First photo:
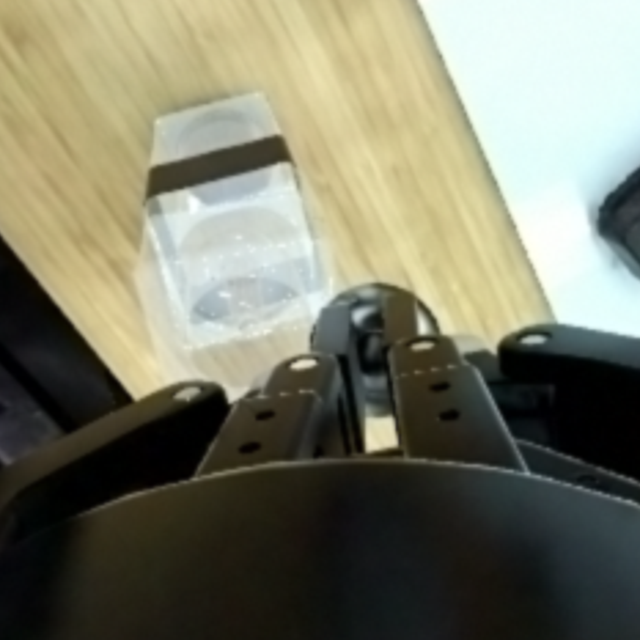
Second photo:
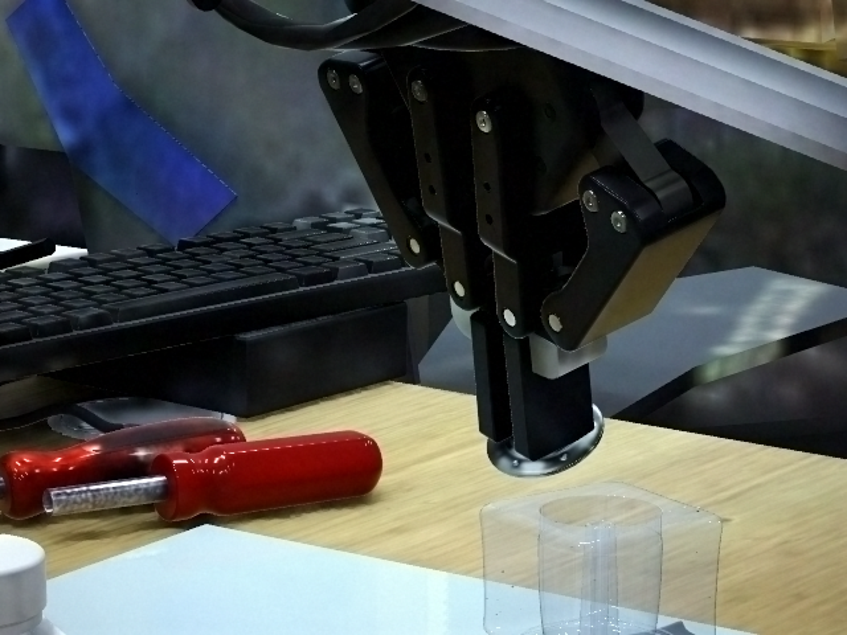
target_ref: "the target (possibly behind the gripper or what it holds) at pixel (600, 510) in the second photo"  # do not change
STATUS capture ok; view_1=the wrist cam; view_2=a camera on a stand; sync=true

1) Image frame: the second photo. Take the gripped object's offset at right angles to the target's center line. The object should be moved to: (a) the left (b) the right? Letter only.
b

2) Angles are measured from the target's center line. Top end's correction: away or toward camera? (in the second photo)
away

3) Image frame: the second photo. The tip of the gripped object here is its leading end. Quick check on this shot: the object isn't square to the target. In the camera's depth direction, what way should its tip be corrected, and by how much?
Toward the camera, 27°

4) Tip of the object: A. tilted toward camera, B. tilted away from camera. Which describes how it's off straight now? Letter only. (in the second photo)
B

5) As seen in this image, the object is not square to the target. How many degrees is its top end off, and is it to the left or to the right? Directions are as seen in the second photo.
15 degrees, to the left

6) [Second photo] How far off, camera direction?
24 mm too far from the camera.

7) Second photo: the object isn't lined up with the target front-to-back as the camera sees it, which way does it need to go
forward, toward the camera
